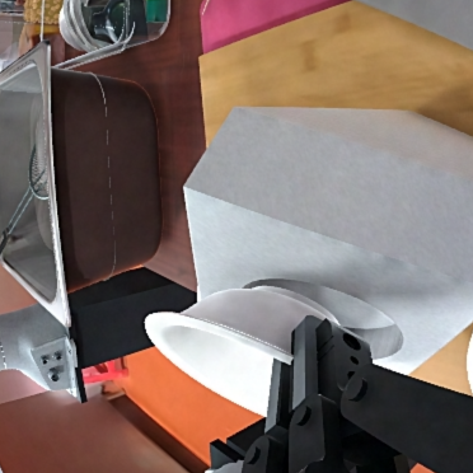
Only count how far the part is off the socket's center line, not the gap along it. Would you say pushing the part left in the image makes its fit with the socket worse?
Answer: Yes

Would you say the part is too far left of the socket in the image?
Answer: Yes

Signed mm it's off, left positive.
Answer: 11.3 mm

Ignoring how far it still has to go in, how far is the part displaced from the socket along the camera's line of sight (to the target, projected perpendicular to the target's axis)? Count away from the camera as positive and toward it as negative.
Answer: -8.4 mm

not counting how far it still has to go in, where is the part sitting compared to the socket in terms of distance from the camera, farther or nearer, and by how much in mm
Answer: nearer, 8.4 mm

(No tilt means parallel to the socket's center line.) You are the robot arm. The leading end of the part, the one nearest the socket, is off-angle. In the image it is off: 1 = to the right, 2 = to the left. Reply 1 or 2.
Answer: 1
